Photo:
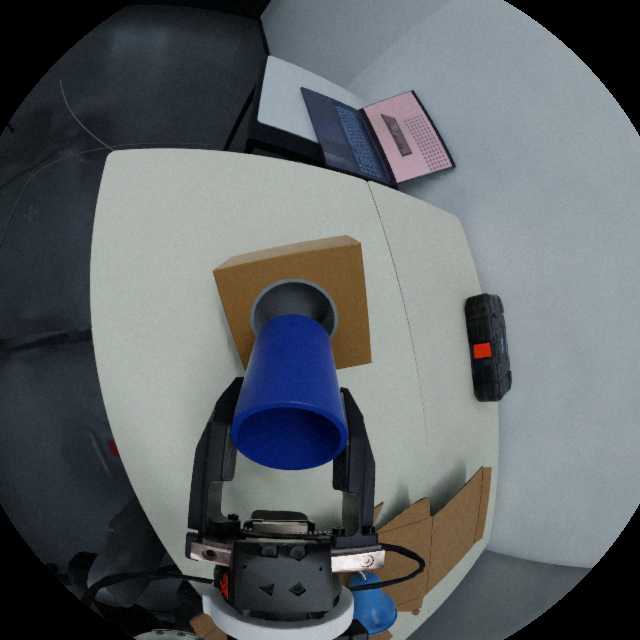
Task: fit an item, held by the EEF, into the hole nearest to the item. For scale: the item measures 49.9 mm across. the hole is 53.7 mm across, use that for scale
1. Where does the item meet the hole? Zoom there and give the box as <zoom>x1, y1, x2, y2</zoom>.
<zoom>120, 270, 420, 570</zoom>
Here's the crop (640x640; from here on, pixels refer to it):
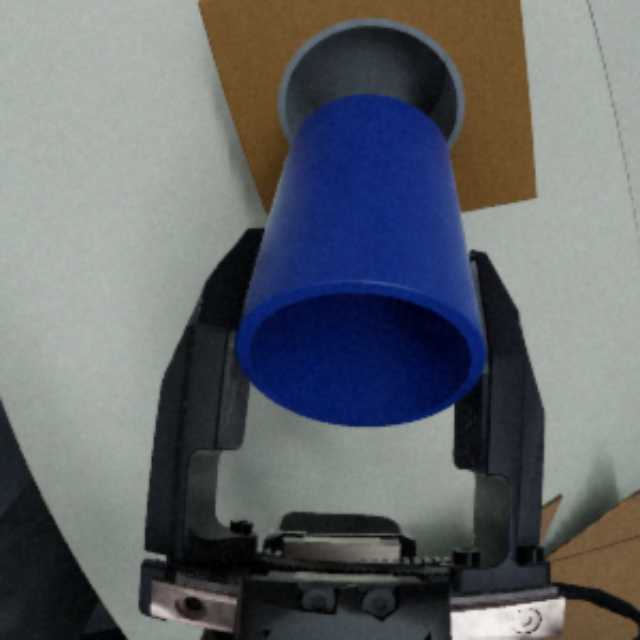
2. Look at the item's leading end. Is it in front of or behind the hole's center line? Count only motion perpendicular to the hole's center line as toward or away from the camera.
behind
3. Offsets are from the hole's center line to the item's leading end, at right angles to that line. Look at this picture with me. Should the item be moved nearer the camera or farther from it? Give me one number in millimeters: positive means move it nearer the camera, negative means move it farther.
+15 mm
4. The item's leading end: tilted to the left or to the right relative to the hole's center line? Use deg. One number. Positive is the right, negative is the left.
1
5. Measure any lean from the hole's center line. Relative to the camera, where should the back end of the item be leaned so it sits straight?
Toward the camera
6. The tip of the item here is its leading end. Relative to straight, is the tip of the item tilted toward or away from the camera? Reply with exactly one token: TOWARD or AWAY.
TOWARD
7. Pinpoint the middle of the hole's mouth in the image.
(371, 109)
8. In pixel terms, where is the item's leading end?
(369, 167)
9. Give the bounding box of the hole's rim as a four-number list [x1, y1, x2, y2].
[285, 25, 457, 183]
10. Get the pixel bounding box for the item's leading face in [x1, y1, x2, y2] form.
[288, 93, 450, 230]
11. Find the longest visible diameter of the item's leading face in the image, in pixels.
162 px
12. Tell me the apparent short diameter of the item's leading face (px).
136 px
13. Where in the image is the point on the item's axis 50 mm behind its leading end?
(363, 284)
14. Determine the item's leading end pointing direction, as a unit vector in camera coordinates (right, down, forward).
[-0.06, -0.45, 0.89]
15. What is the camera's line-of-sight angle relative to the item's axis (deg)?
33°
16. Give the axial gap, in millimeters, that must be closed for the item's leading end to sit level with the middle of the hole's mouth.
10 mm
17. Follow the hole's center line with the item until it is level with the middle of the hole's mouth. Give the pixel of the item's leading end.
(369, 152)
